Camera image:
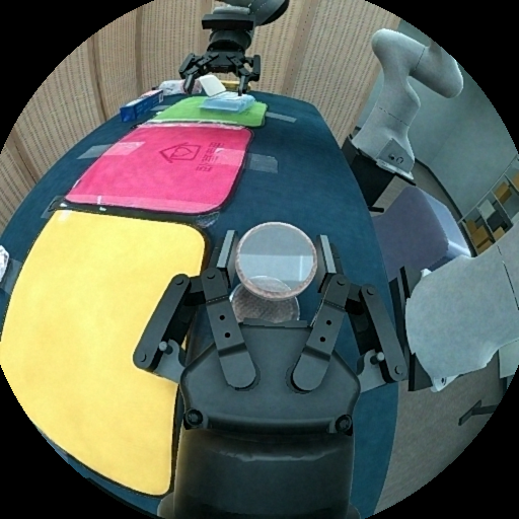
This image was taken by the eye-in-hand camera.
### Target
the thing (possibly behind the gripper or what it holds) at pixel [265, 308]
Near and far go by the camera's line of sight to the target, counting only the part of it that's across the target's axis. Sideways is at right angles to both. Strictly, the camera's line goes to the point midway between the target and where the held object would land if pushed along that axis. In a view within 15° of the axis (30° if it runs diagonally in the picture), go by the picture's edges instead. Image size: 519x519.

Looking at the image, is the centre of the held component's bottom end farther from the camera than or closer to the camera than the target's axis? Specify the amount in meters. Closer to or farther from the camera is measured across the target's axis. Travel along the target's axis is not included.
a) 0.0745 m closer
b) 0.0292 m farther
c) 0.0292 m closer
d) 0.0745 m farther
b
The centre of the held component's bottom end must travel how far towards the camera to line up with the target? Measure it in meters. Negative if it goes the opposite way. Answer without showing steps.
0.0292
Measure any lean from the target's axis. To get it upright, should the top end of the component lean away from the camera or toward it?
away
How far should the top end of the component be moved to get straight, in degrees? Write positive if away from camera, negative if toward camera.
+10°
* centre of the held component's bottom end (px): (275, 261)
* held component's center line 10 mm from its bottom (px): (276, 255)
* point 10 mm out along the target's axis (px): (268, 304)
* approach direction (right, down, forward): [-0.16, 0.50, 0.85]
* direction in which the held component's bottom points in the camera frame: [0.02, 0.41, 0.91]
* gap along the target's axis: 0.0182 m
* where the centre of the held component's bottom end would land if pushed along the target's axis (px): (270, 272)
